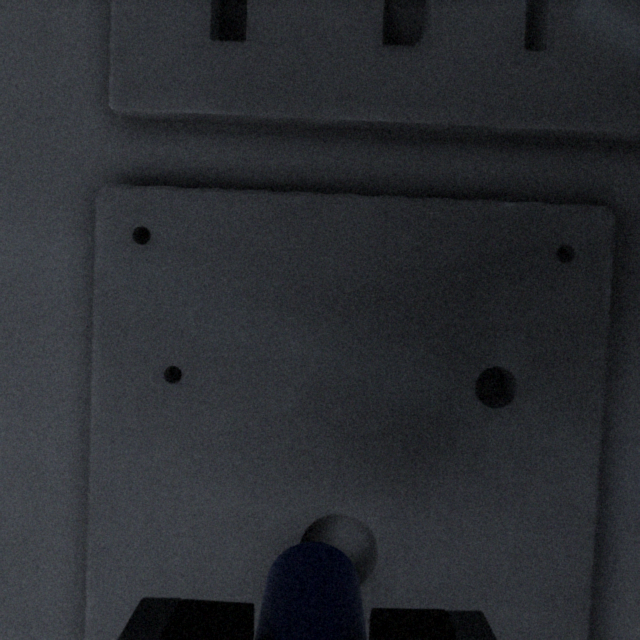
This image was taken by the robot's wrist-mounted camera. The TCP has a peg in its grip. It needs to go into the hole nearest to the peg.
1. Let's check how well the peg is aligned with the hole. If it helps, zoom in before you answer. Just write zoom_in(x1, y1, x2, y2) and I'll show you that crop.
zoom_in(200, 370, 470, 640)
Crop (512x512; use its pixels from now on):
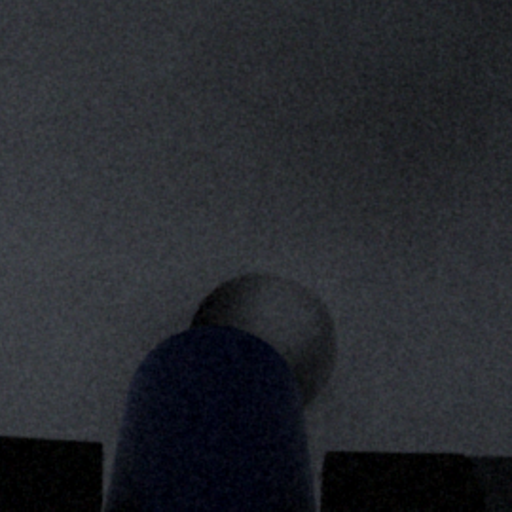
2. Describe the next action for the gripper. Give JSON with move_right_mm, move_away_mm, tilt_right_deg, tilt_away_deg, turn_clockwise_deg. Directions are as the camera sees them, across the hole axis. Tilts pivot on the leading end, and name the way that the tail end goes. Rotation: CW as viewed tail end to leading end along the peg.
{"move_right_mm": 5.2, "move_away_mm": 6.7, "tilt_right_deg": 1, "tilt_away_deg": 0, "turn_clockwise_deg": 0}
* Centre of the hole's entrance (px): [262, 347]
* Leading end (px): [214, 410]
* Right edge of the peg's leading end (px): [303, 407]
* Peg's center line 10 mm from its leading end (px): [212, 468]
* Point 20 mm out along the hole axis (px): [270, 431]
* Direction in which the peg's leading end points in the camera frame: [0.00, -0.05, 1.00]
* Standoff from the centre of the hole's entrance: 29.3 mm
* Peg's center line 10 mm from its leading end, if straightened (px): [213, 468]
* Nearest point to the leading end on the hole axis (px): [274, 481]
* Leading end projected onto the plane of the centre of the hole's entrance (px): [215, 290]
